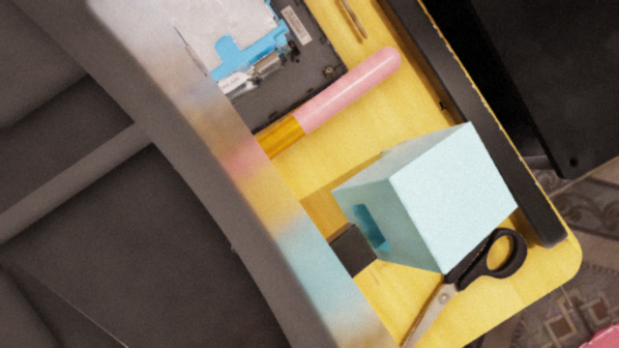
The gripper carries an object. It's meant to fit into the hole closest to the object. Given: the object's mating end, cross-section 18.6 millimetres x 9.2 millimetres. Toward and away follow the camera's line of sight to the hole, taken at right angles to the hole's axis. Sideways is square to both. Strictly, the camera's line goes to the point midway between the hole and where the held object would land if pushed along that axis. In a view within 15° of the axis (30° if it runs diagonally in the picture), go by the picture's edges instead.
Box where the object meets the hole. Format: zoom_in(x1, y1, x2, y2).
zoom_in(330, 170, 440, 280)
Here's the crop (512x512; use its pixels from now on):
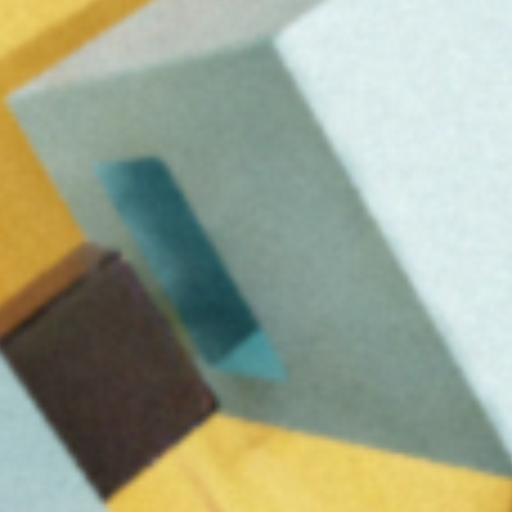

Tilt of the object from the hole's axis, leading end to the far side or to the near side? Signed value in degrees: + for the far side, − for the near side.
-11

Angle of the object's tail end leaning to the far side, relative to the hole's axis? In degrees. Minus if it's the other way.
11

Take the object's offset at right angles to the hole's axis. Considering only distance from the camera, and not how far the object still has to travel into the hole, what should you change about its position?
Move it closer to the camera

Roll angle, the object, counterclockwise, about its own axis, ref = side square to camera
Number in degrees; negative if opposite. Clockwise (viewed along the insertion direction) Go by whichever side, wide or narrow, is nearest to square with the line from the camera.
-20

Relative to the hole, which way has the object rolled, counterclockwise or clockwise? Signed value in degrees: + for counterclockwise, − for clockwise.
-1
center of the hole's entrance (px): (186, 268)
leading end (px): (155, 320)
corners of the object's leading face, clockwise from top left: (88, 237), (120, 247), (226, 407), (188, 386)
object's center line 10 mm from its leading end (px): (72, 383)
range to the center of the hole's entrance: 13.8 cm
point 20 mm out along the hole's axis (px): (22, 392)
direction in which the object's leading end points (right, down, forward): [0.81, -0.56, 0.18]
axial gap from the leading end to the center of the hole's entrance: 3.8 mm
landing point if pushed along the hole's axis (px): (184, 297)
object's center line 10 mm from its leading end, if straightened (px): (76, 380)
